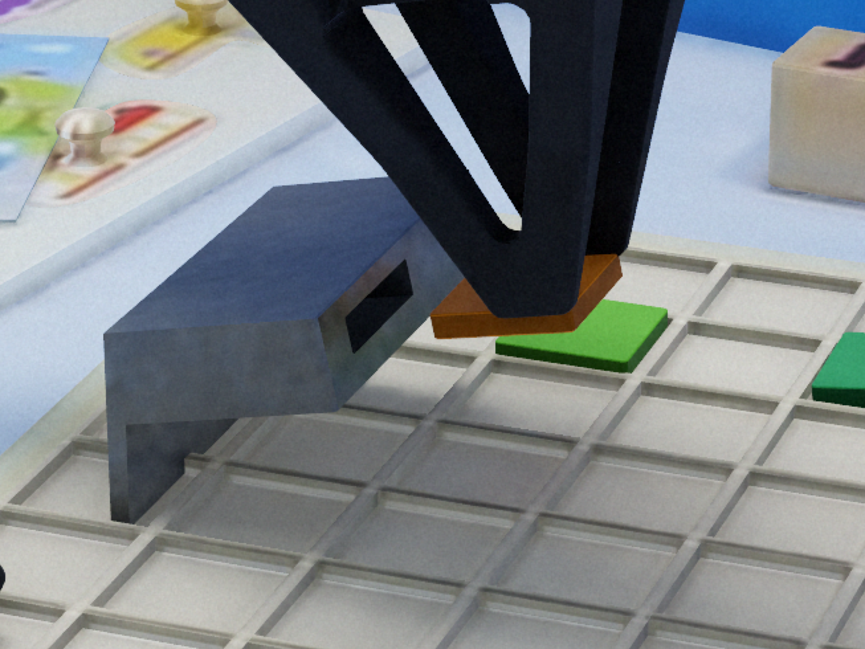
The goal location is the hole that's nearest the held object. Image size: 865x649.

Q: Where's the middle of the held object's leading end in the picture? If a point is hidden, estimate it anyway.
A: x=457, y=299
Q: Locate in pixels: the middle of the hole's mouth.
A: x=379, y=305
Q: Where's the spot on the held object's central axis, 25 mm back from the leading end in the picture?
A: x=592, y=291
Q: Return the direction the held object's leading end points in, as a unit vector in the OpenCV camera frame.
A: [-0.91, 0.05, 0.41]
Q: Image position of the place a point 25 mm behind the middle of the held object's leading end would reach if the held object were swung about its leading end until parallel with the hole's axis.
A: x=592, y=289
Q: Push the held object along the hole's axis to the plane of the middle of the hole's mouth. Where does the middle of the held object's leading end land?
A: x=414, y=302
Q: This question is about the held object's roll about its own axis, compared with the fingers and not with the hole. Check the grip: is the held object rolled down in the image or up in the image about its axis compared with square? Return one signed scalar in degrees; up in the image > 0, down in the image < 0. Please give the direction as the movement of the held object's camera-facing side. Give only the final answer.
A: 0
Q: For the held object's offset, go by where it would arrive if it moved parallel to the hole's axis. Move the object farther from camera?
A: No
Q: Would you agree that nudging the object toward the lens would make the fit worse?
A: No
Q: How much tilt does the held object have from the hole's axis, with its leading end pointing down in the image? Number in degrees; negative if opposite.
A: -1
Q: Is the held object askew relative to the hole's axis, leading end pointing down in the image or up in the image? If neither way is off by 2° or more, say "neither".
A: neither
